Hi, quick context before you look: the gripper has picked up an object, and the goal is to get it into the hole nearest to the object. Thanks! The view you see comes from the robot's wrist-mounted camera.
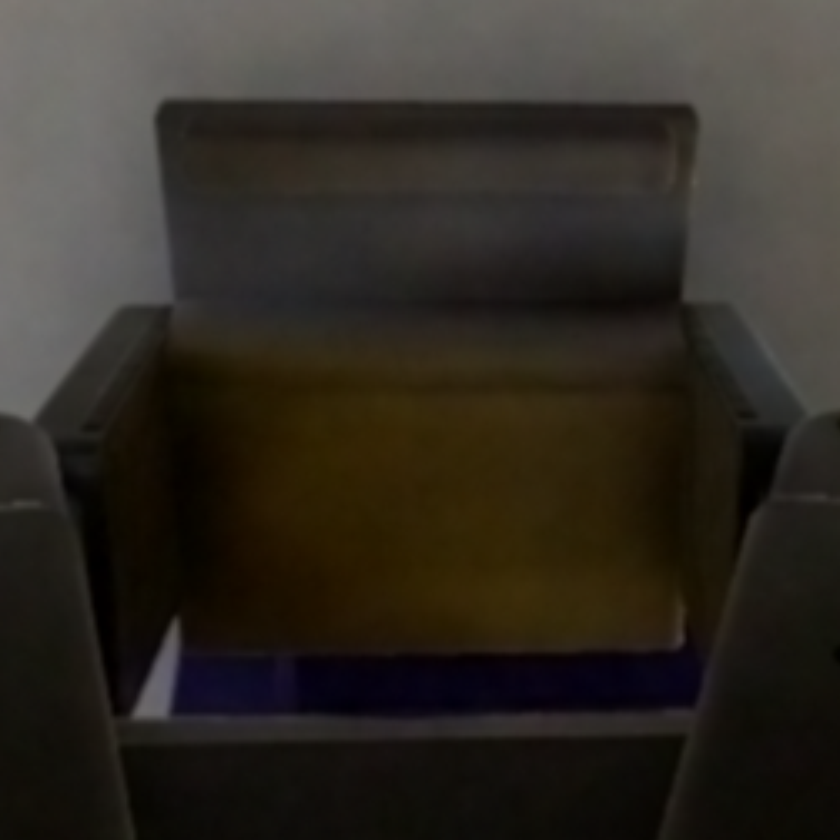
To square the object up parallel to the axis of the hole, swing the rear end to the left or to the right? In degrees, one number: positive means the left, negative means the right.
+1

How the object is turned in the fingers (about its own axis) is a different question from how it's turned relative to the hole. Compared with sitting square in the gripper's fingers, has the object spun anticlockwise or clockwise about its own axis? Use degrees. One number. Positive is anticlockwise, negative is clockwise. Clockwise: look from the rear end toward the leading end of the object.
+1

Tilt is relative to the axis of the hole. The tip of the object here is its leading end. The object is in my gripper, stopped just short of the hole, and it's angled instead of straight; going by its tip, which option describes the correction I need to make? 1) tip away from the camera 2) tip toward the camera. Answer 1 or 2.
1

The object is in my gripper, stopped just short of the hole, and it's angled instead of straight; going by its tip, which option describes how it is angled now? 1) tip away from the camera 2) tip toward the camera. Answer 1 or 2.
2

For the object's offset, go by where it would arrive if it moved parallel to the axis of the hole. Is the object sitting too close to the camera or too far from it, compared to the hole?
Too close

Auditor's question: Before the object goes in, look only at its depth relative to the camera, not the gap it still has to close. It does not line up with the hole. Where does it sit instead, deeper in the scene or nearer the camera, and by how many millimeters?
Nearer the camera, 2 mm
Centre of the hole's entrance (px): (509, 626)
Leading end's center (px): (430, 588)
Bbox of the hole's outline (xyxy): [270, 549, 757, 713]
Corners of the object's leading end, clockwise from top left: (203, 526), (651, 523), (681, 656), (178, 663)
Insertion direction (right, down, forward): [-0.02, 0.76, 0.65]
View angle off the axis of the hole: 45 degrees
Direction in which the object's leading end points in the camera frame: [-0.03, 0.81, 0.58]
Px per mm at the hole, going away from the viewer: 7.5
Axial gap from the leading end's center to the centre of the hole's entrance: 7 mm
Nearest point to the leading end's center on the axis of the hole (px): (511, 574)
